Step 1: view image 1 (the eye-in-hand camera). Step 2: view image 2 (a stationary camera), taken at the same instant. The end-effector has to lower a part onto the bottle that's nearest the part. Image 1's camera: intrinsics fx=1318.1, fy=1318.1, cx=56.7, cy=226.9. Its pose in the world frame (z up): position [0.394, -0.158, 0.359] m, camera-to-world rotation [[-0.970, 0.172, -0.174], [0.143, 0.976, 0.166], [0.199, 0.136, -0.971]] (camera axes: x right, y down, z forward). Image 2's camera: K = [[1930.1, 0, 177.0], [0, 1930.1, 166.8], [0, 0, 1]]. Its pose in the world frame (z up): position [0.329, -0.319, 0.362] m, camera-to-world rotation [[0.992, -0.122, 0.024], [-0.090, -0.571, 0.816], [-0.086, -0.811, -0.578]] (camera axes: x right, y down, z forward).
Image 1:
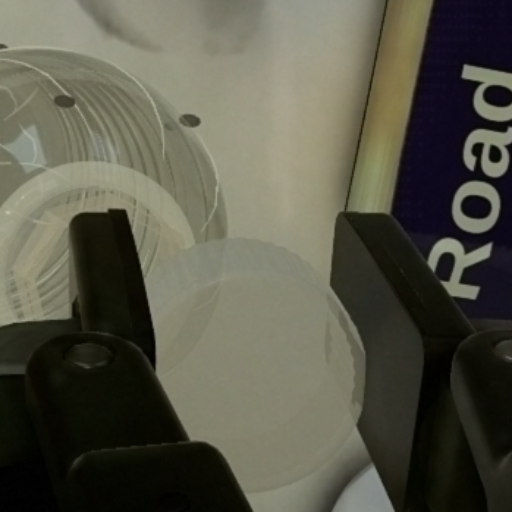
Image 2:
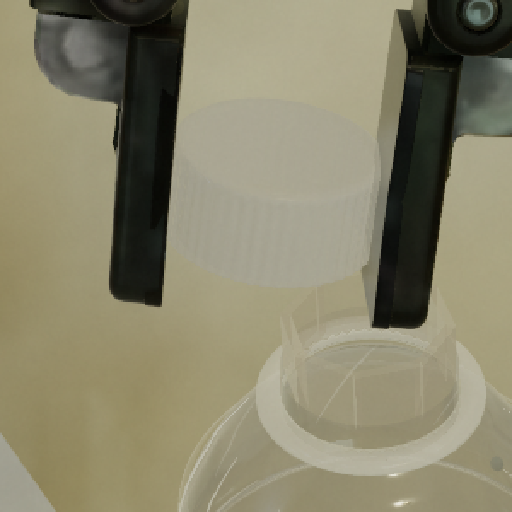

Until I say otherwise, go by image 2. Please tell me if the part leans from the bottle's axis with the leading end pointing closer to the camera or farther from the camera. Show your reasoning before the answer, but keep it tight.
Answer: Leading end at (268, 231)
10 mm back along its center line: (276, 166)
If it were straight, that would be at (263, 171)
The difference has a component of 5.4 px farther from the camera
At about 4.39 px/mm, that's 5.4 / 4.39 = 1.2 mm
Its rear end leans asin(1.2 / 10) = 7° that way, so its leading end points closer to the camera
Answer: Closer
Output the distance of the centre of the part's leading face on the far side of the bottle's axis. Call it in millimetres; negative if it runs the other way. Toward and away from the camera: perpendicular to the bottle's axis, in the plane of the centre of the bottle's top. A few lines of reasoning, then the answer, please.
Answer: Image 2: leading end at (268, 231), bottle at (367, 320)
Image 1: leading end at (231, 346), bottle at (111, 289)
Let g be the gap along the axis, d the offset away from image 2's camera, and s the offset to the right in image 2
s ≈ -12.7 mm
In image 2 it looks 12.4 mm out along the axis: 0.76 g + 0.65 d + 0.02 s = 12.4
In image 1 it looks -3.5 mm across the axis (down is positive): 0.77 d + 0.64 s = -3.5
Solving: g = 11.5 mm, d = 6.0 mm
Answer: 6.0
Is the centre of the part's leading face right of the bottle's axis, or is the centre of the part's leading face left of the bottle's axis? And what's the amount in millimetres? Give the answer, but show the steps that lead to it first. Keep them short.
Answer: Leading end at (268, 231), bottle at (367, 320)
Gap along the axis ≈ 11.4 mm
Pushed straight on, it lands at (272, 296)
Its miss has a component of 93.0 px left
Scale that way ≈ 7.3 px/mm
Offset = 93.0 / 7.3 = 12.7 mm
Answer: Left, 12.7 mm
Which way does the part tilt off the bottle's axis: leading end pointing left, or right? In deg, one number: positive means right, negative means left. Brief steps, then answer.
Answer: Leading end at (268, 231)
10 mm back along its center line: (276, 166)
If it were straight, that would be at (263, 171)
The difference has a component of 13.3 px right
At about 7.54 px/mm, that's 13.3 / 7.54 = 1.8 mm
Its rear end leans asin(1.8 / 10) = 10° that way, so its leading end points left
Answer: -10
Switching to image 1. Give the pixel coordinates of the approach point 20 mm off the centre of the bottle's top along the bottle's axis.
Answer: (151, 320)
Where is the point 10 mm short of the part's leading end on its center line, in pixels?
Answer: (244, 375)
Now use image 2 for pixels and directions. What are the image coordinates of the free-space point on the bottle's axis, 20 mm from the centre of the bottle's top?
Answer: (362, 202)
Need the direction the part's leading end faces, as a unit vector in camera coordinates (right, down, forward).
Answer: [-0.09, 0.87, 0.48]
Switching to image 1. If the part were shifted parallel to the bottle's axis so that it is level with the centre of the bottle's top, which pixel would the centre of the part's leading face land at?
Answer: (204, 327)
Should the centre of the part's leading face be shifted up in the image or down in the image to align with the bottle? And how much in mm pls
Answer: Up, 5.8 mm
